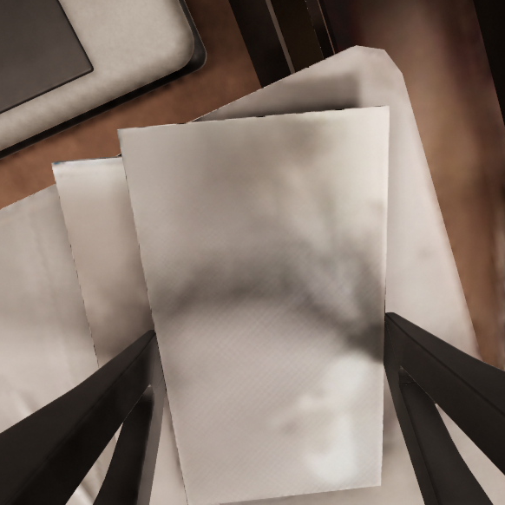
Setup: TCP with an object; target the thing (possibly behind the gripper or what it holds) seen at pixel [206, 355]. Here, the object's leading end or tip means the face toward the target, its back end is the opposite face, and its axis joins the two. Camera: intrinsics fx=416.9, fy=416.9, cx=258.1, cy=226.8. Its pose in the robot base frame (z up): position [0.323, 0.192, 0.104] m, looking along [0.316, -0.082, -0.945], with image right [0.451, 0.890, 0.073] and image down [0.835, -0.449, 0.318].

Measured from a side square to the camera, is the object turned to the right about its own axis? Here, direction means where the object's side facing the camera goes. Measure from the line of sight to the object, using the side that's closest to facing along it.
yes
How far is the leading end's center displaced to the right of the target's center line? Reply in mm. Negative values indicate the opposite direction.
18.3
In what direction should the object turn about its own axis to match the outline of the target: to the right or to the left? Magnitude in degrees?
1 deg right
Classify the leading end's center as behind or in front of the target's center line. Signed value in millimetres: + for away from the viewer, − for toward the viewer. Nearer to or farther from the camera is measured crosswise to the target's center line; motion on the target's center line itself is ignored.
-8.0
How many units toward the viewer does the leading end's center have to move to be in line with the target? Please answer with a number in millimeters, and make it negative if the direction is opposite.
-8.0
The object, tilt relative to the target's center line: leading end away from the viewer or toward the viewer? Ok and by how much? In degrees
0 deg
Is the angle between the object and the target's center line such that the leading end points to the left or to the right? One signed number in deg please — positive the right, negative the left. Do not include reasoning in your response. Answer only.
1
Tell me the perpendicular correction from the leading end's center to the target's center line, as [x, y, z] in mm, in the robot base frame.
[-0.6, -19.9, 0.0]
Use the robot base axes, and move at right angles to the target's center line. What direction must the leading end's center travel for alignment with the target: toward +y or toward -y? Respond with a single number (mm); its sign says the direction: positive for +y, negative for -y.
-19.9
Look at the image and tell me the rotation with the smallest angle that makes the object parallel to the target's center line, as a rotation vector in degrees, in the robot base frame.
[-1, 0, 0]
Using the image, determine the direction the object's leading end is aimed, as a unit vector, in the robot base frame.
[0.00, 0.02, -1.00]
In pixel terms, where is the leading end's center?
(271, 333)
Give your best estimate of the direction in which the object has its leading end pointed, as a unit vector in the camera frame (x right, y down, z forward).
[-0.06, -0.32, 0.94]
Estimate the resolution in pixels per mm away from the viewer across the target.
3.0
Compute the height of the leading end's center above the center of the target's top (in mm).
3.3
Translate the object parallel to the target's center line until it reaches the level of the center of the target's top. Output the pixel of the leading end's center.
(270, 326)
